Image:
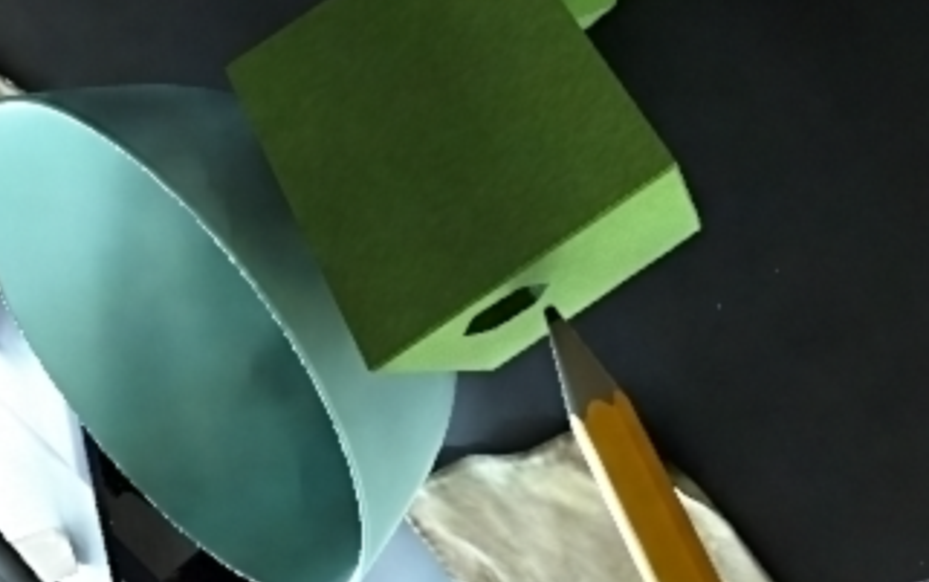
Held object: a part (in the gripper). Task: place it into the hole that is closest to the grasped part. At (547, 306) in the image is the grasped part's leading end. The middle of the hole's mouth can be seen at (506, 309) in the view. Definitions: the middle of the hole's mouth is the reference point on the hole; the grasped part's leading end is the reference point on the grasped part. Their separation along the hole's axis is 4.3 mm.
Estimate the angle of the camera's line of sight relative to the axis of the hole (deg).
76

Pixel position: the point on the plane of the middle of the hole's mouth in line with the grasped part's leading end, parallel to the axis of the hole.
(531, 280)

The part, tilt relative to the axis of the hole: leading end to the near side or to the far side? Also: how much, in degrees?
1° to the far side

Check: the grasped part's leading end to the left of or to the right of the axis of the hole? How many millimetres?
5 mm right

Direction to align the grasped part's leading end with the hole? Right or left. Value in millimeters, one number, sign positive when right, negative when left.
-5

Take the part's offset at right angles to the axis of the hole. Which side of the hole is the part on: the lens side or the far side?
the lens side

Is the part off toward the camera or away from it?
toward

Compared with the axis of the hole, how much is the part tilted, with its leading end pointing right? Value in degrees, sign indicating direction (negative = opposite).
4

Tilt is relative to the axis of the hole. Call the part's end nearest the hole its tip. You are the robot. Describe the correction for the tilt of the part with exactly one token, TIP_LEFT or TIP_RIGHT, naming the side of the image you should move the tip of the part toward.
TIP_LEFT
